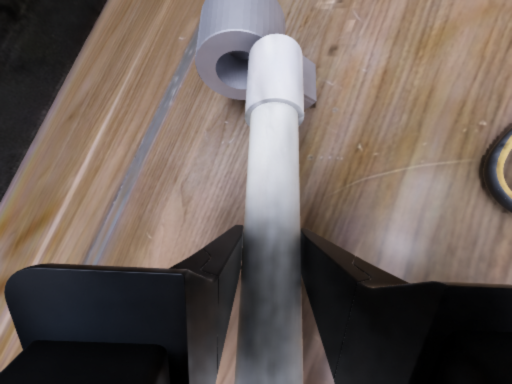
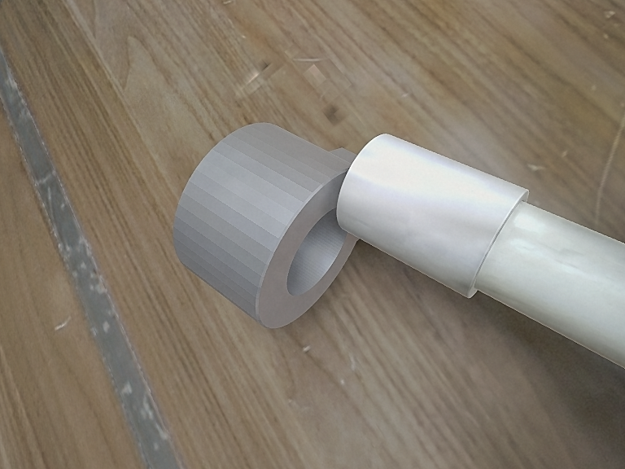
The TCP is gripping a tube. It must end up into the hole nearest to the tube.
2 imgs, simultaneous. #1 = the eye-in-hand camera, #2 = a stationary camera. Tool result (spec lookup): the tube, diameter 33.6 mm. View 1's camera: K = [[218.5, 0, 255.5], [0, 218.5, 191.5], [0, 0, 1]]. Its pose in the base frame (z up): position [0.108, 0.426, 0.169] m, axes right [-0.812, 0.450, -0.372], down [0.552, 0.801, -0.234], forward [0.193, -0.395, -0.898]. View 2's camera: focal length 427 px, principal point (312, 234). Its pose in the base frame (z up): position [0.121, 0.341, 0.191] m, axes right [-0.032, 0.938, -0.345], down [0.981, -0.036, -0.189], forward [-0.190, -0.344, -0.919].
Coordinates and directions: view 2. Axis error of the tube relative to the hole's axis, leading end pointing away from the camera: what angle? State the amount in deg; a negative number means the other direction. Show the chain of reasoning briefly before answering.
If it were straight, the tube would be seen about 70° from end-on
It's seen about 66° from end-on
Its back end leans 70 - 66 = 4° closer to the camera, so its leading end points farther from the camera
=> 4
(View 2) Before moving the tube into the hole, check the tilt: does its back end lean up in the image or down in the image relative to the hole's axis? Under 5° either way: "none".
none
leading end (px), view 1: (275, 59)
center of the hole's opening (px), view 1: (240, 72)
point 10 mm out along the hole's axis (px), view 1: (239, 84)
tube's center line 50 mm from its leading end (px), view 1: (273, 127)
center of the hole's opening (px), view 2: (320, 252)
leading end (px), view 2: (367, 183)
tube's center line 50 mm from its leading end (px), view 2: (520, 256)
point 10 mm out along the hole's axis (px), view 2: (344, 267)
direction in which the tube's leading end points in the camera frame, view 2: [-0.77, -0.45, 0.46]
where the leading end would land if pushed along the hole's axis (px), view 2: (357, 178)
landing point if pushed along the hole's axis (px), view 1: (275, 54)
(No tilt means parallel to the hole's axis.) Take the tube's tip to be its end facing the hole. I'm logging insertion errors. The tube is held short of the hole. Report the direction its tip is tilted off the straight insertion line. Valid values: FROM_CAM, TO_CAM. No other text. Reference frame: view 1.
FROM_CAM
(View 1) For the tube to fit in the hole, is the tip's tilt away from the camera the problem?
Yes
